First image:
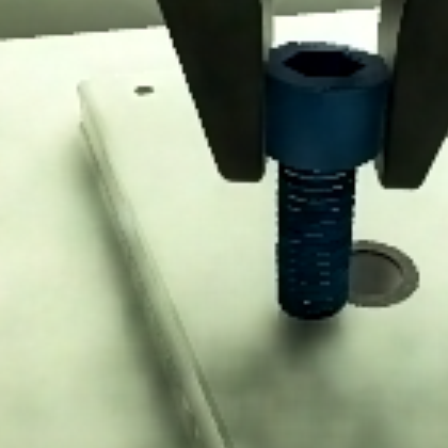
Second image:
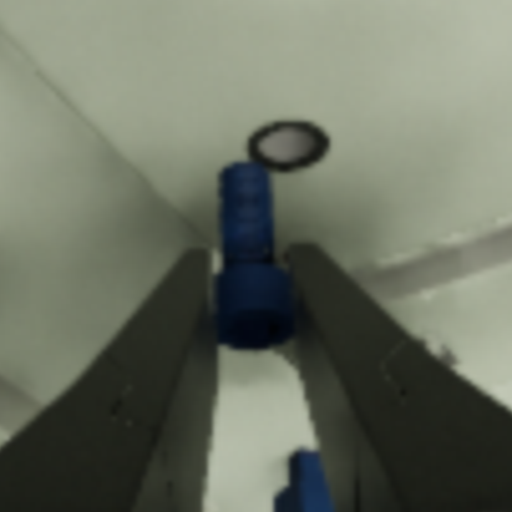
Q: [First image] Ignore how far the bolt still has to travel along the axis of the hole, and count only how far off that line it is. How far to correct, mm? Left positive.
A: -6.4 mm
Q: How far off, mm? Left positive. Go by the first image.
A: 6.4 mm
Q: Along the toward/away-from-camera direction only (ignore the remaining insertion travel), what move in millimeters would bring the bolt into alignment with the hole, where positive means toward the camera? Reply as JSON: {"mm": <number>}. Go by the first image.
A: {"mm": -6.7}
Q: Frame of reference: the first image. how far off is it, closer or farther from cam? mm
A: closer, 6.7 mm
